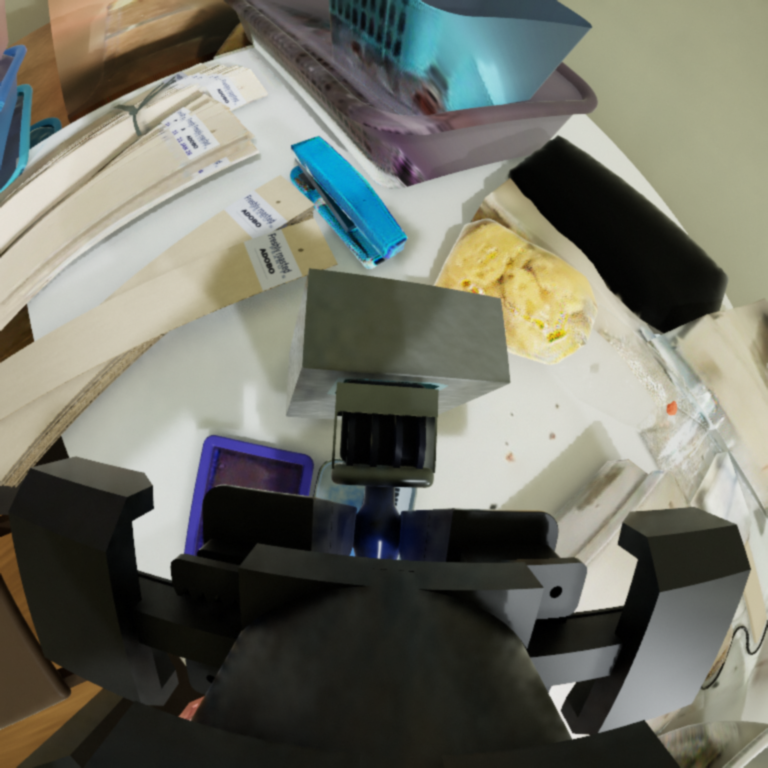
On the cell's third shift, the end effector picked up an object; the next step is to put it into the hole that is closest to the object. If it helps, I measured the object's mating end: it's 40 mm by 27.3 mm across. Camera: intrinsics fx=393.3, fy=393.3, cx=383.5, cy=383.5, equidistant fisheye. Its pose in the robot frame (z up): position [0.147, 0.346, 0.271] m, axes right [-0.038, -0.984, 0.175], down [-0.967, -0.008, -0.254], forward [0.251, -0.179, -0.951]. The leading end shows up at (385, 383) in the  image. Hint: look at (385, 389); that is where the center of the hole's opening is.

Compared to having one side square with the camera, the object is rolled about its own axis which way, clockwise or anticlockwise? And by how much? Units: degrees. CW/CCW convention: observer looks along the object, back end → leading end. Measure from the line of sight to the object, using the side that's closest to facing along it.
Clockwise, 7°
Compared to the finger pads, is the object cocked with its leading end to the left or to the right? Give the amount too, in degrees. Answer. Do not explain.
Left, 2°
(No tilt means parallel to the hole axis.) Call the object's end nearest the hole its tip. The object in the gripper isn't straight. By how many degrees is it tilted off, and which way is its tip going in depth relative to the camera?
5°, tip toward the camera
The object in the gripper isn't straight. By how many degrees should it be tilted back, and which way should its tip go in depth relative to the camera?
5°, tip away from the camera
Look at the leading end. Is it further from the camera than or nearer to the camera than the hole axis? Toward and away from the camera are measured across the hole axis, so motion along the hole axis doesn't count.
Nearer
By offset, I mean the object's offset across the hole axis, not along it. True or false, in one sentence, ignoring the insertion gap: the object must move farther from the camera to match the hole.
True, it must move farther from the camera.
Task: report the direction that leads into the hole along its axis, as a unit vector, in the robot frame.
[1.00, -0.03, 0.00]
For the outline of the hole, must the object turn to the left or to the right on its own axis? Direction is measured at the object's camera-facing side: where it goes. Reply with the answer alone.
Right
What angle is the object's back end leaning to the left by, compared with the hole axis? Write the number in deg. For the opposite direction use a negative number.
3
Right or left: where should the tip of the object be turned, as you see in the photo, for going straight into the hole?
left
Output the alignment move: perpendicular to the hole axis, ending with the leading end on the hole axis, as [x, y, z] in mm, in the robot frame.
[-0.1, -4.0, -20.9]
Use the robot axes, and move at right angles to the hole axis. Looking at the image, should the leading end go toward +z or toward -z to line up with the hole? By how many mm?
-z, 20.9 mm
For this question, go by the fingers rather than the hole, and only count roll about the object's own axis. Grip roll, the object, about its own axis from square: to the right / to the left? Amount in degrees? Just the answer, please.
Right, 6°
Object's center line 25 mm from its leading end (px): (382, 443)
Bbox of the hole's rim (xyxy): [333, 377, 442, 399]
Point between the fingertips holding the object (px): (382, 518)
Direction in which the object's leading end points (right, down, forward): [0.05, -0.98, 0.17]
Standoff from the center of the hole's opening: 2.4 mm
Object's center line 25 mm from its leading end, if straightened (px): (385, 443)
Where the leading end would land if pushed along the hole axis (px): (385, 377)
